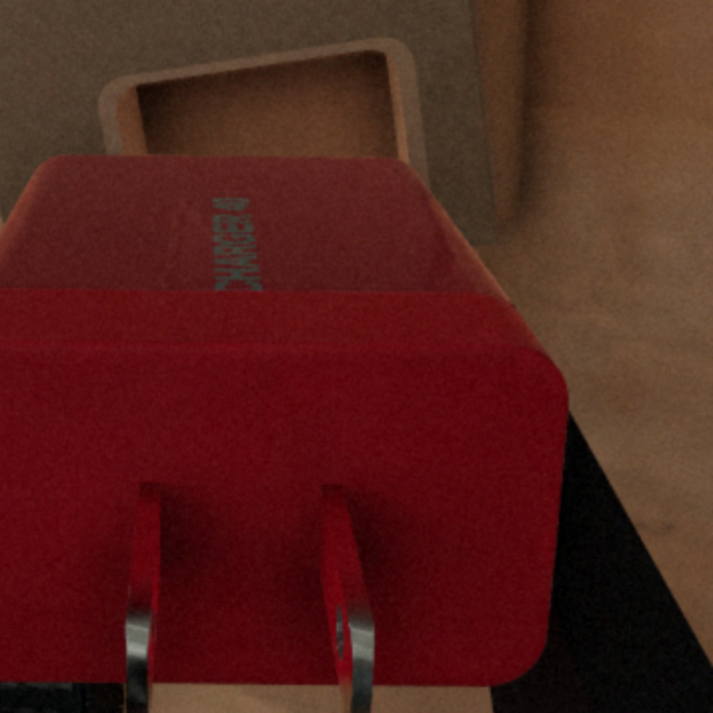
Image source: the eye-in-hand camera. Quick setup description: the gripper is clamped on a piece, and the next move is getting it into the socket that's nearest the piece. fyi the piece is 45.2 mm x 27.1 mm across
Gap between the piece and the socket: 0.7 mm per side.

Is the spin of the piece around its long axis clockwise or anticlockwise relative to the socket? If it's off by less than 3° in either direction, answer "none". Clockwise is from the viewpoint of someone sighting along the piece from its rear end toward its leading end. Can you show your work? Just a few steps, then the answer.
Across its leading end, its midline runs from [32, 263] to [417, 267]
Matched to the socket, that would run from [36, 294] to [416, 235]
So it's rolled about 10° clockwise
So: Clockwise
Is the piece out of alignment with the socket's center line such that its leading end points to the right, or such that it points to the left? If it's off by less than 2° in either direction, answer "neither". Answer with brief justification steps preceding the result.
Leading end at [224, 265]
50 mm back along its center line: [237, 485]
If it were straight, that would be at [190, 488]
The difference has a component of 47.7 px to the right
At about 13.31 px/mm, that's 47.7 / 13.31 = 3.6 mm
Its rear end leans asin(3.6 / 50) = 4° that way, so its leading end points to the left
So: Left
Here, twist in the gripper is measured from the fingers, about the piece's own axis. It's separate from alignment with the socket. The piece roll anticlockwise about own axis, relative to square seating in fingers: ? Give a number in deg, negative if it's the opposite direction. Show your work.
Across its leading end, its midline runs from [32, 263] to [417, 267]
Square in the fingers, that would run from [32, 261] to [417, 269]
So it's rolled about 1° anticlockwise
So: +1
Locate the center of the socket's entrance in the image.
[264, 151]
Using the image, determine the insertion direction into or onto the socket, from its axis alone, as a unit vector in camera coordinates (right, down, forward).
[0.08, -0.25, 0.97]
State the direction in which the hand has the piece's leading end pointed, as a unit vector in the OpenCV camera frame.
[0.00, -0.24, 0.97]
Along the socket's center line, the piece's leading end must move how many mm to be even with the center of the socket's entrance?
Can't tell exactly from nearly end-on: roughly 46 to 66 mm. A side view would settle it.
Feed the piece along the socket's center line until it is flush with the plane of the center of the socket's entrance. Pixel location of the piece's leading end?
[242, 150]
